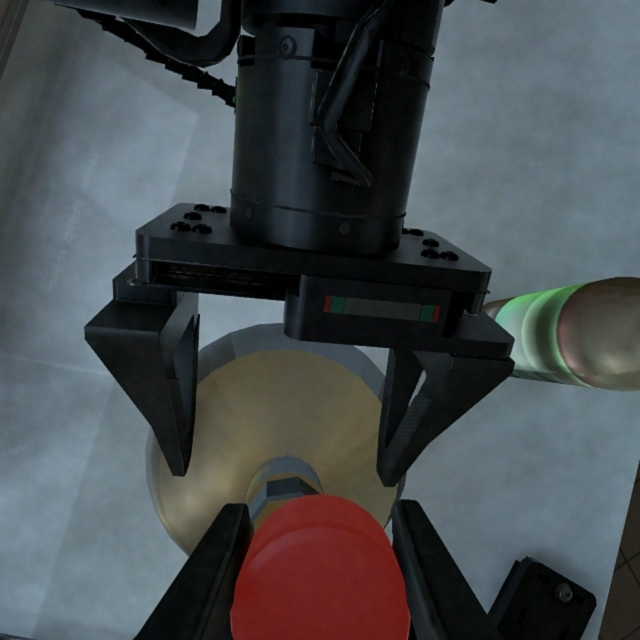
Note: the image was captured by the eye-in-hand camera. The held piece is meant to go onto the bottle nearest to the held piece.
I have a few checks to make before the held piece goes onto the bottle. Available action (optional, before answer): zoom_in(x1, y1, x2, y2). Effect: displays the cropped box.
zoom_in(130, 280, 490, 640)
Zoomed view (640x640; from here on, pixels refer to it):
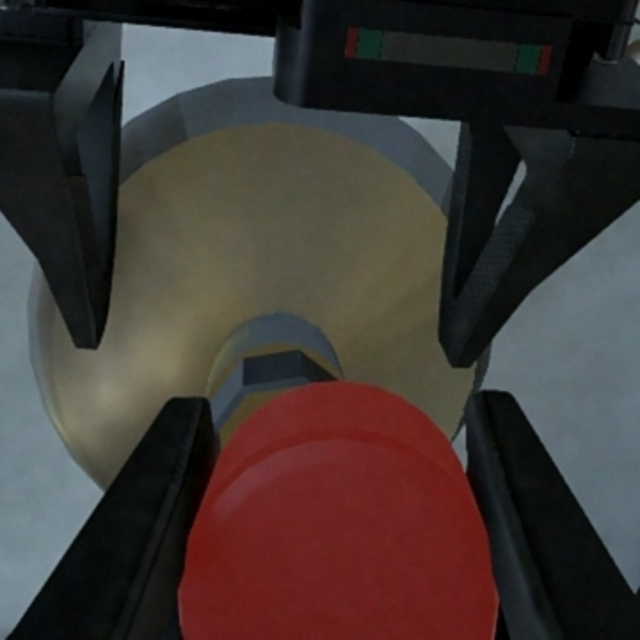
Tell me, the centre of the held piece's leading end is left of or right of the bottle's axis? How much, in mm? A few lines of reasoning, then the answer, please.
Leading end at [338, 510], bottle at [282, 457]
Gap along the axis ≈ 36.8 mm
Pushed straight on, it lands at [314, 405]
Its miss has a component of 39.8 px right
Scale that way ≈ 6.11 px/mm
Offset = 39.8 / 6.11 = 6.5 mm
=> Right, 6.5 mm
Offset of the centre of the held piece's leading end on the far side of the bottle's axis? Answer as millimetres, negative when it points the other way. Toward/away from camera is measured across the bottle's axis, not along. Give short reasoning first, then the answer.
Leading end at [338, 510], bottle at [282, 457]
Gap along the axis ≈ 36.8 mm
Pushed straight on, it lands at [314, 405]
Its miss has a component of 44.6 px closer to the camera
Scale that way ≈ 6.15 px/mm
Offset = 44.6 / 6.15 = 7.3 mm
=> -7.3
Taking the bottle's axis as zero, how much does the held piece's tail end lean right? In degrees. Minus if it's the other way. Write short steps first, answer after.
Leading end at [338, 510]
20 mm back along its center line: [338, 604]
If it were straight, that would be at [361, 608]
The difference has a component of 22.2 px left
At about 10.36 px/mm, that's 22.2 / 10.36 = 2.1 mm
Its tail end leans asin(2.1 / 20) = 6° that way, so its leading end points right
=> -6
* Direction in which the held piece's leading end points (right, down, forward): [0.00, 0.08, 1.00]
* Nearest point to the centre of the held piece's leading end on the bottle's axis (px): [295, 583]
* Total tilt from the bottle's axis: 7°
